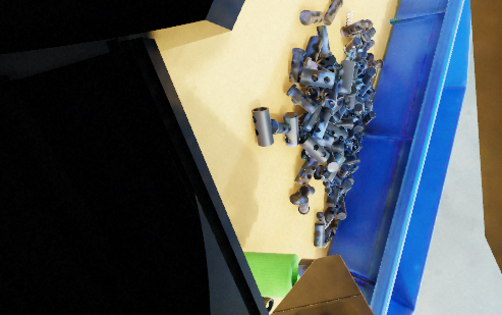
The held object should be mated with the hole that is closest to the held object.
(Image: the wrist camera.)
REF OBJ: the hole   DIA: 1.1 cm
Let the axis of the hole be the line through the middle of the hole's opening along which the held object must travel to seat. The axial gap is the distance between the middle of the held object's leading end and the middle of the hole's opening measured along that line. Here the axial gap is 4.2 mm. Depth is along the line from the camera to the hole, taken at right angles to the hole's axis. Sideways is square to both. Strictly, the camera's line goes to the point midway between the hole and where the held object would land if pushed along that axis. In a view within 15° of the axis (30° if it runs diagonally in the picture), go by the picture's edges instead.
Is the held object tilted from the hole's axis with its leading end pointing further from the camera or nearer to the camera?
Further
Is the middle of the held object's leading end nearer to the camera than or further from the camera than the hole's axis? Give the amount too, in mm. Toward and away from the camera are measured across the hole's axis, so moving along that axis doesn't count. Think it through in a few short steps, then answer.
Leading end at (301, 268), hole at (294, 275)
Gap along the axis ≈ 4.2 mm
Pushed straight in, it lands at (292, 267)
Its miss has a component of 2.6 px nearer to the camera
Scale that way ≈ 0.57 px/mm
Offset = 2.6 / 0.57 = 4.6 mm
Final answer: 4.6 mm nearer
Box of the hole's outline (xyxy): [291, 263, 297, 289]
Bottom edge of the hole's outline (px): (293, 289)
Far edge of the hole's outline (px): (297, 275)
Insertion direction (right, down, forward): [-0.98, 0.02, 0.20]
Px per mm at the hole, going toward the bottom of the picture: 2.4
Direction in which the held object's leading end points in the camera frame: [-0.90, 0.10, 0.42]
